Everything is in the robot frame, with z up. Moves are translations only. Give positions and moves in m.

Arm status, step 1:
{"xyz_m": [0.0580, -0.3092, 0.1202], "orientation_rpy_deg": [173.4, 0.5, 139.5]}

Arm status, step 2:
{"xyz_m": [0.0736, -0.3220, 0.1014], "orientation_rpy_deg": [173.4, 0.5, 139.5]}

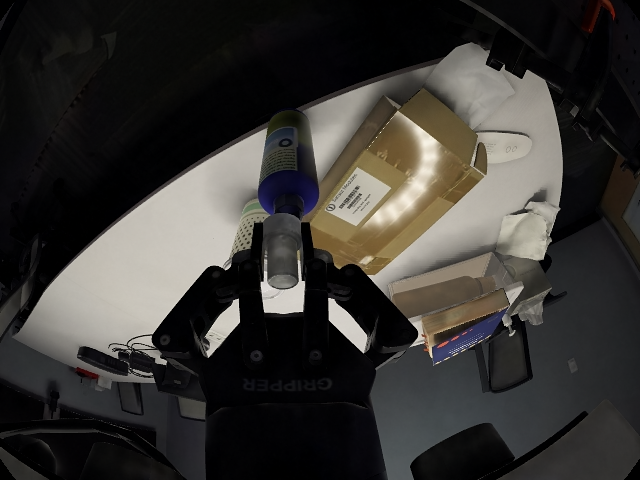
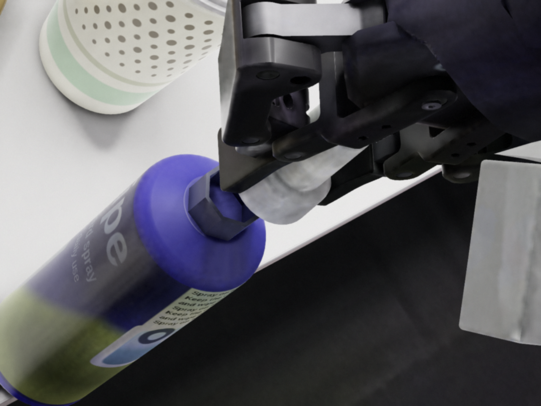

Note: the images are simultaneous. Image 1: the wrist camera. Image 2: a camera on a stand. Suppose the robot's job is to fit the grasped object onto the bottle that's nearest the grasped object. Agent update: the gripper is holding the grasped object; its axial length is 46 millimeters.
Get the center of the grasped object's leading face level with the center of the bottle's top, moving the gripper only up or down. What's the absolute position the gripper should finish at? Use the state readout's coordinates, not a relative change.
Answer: [0.0736, -0.3220, 0.0867]
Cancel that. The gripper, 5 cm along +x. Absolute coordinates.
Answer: [0.1236, -0.3220, 0.1014]
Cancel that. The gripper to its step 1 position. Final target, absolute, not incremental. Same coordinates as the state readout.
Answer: [0.0580, -0.3092, 0.1202]
